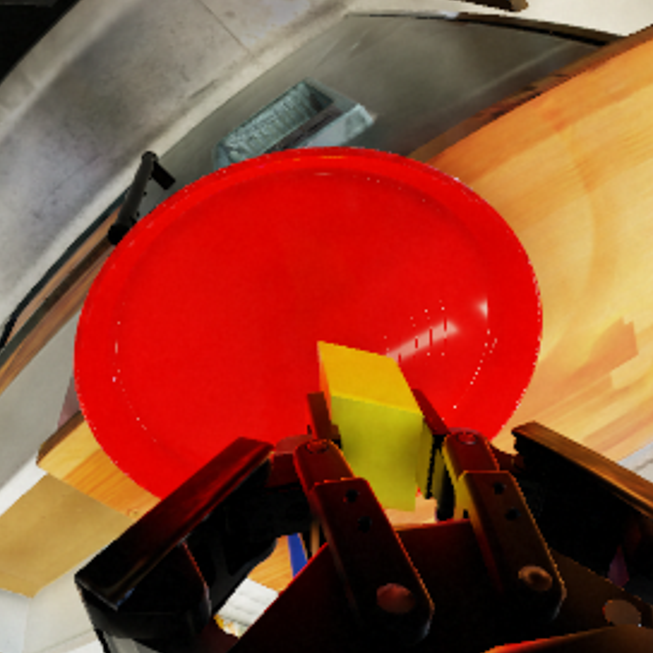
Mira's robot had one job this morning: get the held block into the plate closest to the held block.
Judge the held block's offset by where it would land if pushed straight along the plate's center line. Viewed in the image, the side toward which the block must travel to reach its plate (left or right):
Left

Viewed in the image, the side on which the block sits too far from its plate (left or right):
Right

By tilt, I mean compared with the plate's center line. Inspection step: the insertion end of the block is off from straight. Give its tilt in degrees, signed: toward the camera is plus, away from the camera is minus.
-14°

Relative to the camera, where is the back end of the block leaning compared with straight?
Toward the camera

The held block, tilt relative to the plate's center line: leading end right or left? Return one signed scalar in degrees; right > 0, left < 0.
1
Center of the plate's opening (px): (321, 392)
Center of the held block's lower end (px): (357, 396)
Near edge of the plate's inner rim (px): (241, 170)
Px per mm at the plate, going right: 2.7
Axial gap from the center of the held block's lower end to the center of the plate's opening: 6.6 mm
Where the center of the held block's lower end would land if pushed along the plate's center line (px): (353, 385)
